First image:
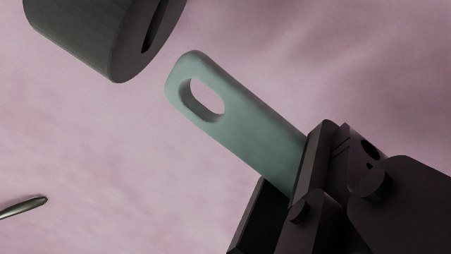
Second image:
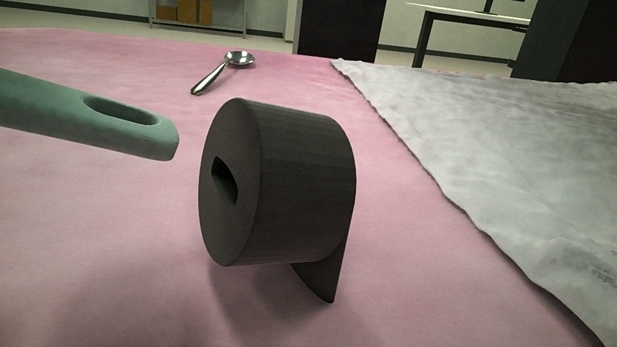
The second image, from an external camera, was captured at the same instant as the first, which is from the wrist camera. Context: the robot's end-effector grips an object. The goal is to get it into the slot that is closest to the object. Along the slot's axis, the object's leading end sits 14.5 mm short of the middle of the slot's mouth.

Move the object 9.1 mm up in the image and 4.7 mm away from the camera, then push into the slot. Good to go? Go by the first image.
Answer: No. Tilt the object's rear end 4° up in the image and 8° away from the camera, pivoting on its leading end. Then make that move, and push it straight in.
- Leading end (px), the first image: (173, 70)
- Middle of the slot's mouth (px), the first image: (154, 25)
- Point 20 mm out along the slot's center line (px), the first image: (203, 58)
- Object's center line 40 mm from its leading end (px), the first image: (268, 146)
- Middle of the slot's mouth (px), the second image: (223, 180)
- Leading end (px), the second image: (174, 139)
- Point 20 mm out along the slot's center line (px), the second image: (149, 175)
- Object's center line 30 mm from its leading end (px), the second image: (41, 104)
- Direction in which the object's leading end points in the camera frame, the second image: [0.77, 0.21, 0.60]
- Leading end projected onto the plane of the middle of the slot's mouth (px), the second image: (225, 145)
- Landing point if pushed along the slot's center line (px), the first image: (136, 45)
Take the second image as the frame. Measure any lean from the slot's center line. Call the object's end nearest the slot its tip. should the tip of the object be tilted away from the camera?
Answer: no
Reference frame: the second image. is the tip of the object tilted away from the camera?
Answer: yes
